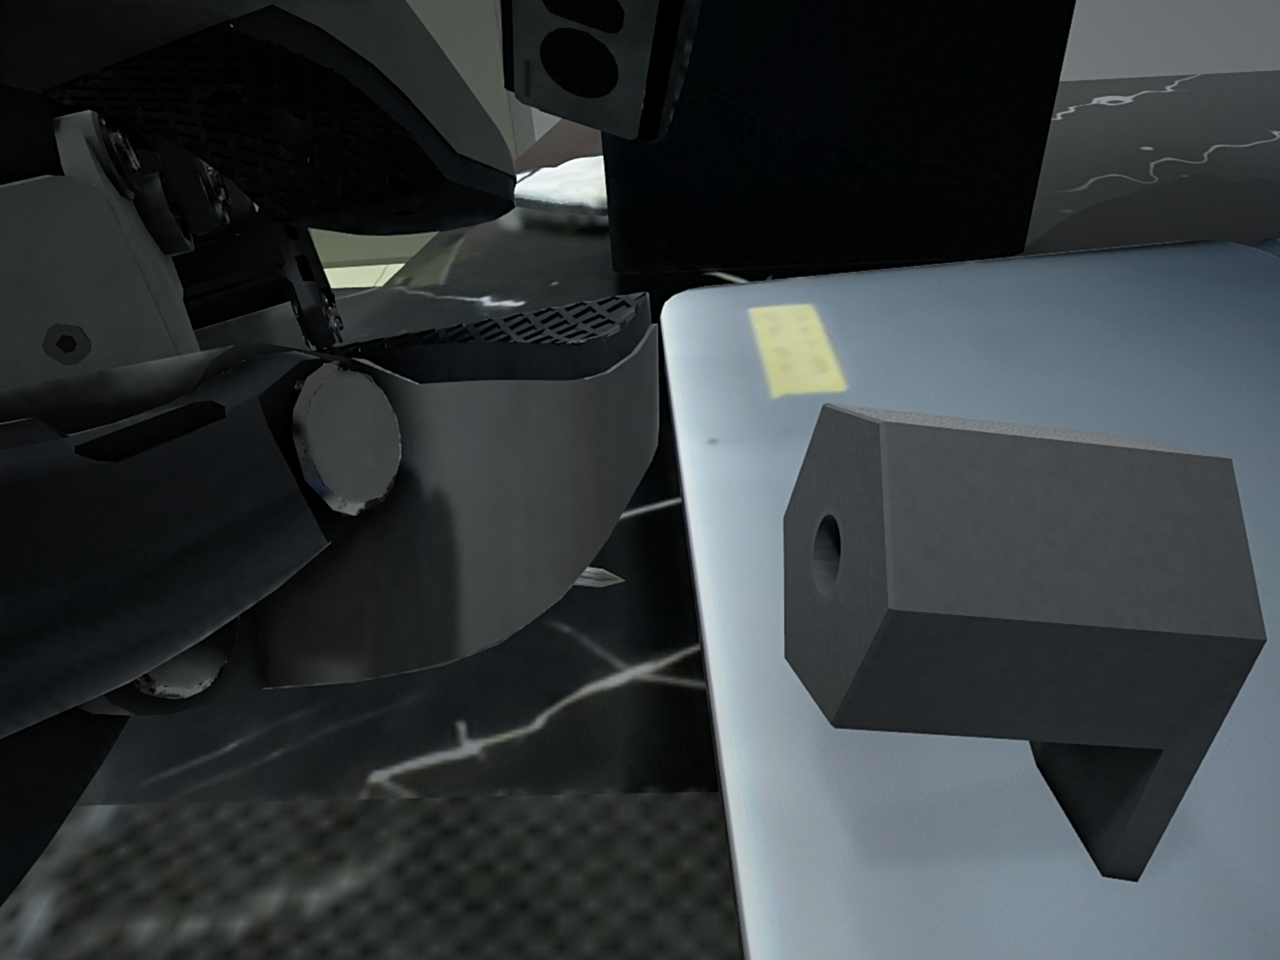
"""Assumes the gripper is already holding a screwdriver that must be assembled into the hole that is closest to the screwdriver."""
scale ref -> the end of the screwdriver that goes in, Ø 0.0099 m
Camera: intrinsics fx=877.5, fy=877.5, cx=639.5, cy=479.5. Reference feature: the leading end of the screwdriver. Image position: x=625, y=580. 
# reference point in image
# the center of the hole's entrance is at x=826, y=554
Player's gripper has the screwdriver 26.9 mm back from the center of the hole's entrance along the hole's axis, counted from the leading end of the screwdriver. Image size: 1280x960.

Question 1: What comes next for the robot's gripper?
Move the screwdriver 5.8 mm up in the image and 3.5 mm toward the camera. Then push it straight in.
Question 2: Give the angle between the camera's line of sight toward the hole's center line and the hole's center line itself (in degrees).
70.7 deg
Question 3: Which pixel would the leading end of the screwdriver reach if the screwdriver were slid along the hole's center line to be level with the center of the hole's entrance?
x=814, y=596
